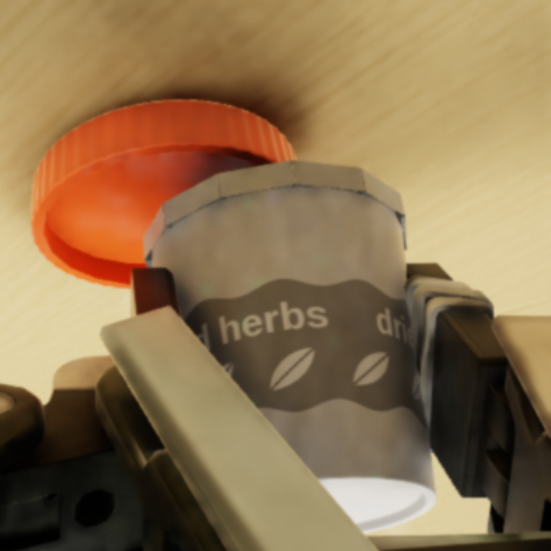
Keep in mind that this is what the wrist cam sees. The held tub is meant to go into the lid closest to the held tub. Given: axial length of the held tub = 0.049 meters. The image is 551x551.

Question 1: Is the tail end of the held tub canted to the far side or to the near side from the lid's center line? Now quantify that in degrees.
far side, 1 degree

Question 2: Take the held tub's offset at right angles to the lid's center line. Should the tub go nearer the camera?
No

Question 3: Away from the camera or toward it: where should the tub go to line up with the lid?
Away from it

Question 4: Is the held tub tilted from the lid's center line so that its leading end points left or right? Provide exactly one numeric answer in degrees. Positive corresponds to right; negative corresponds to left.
1

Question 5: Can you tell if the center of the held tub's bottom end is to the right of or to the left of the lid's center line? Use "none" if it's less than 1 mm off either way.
right

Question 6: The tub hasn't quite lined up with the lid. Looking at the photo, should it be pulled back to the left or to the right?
It should be pulled back to the left.

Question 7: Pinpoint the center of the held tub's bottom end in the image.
x=272, y=232

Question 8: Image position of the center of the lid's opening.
x=169, y=224

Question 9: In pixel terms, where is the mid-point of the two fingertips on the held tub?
x=279, y=316

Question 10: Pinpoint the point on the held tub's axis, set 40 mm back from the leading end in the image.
x=305, y=453

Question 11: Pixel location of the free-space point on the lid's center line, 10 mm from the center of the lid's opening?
x=174, y=271

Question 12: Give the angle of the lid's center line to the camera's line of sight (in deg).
59 degrees

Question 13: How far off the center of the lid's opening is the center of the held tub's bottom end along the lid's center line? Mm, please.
8 mm

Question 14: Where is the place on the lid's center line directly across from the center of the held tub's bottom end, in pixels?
x=173, y=263

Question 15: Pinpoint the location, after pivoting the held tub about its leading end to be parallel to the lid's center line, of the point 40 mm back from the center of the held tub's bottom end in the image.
x=310, y=451

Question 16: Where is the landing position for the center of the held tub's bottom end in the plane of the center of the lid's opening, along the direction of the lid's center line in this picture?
x=265, y=193
